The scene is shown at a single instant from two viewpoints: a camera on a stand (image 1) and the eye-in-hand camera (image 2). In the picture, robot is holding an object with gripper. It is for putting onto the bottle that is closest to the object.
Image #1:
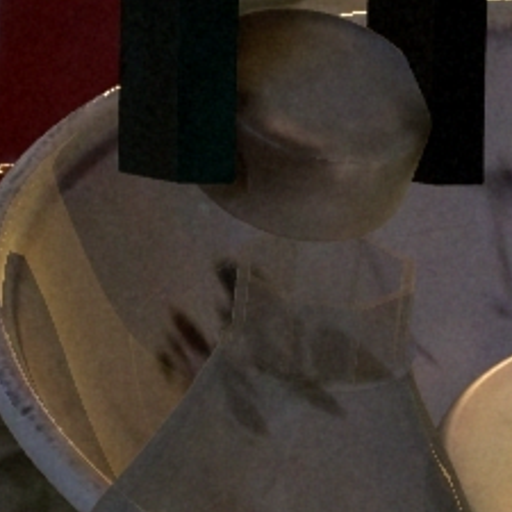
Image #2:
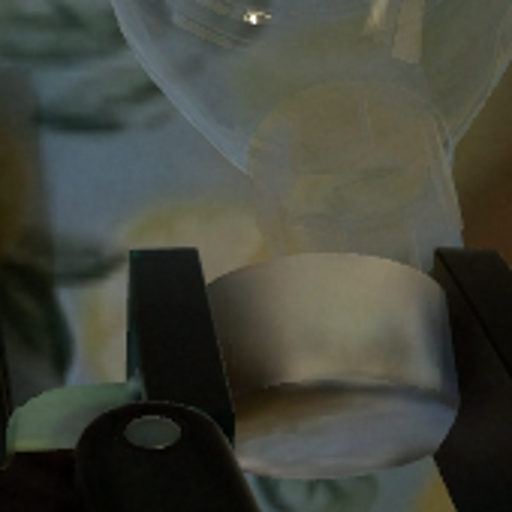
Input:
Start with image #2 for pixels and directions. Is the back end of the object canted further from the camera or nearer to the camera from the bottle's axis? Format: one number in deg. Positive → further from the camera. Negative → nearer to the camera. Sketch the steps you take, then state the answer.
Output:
If it were straight, the object would be seen about 46° from end-on
It's seen about 65° from end-on
Its back end leans 65 - 46 = 19° further from the camera, so its leading end points nearer to the camera
So: 19

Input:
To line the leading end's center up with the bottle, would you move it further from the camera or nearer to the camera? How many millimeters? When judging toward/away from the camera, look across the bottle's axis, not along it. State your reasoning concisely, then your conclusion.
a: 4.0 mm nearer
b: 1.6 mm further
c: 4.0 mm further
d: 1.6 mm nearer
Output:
Image #2: leading end at (313, 309), bottle at (358, 225)
Image #1: leading end at (290, 166), bottle at (326, 267)
Let g be the gap along the axis, d the offset away from image #2's camera, and s the offset to the right in image #2
s ≈ -5.9 mm
In image #2 it looks 8.2 mm out along the axis: 0.69 g + 0.73 d + 0.02 s = 8.2
In image #1 it looks 11.5 mm out along the axis: 0.9 g - 0.35 d + 0.25 s = 11.5
Solving: g = 13.8 mm, d = -1.6 mm
So: b
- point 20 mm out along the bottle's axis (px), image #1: (344, 117)
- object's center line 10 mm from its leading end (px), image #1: (311, 104)
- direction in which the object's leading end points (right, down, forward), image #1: [-0.30, 0.72, 0.63]
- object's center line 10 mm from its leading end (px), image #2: (321, 398)
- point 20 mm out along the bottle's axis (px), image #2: (377, 358)
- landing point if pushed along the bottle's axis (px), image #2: (304, 220)
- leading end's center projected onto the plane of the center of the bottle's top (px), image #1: (278, 268)
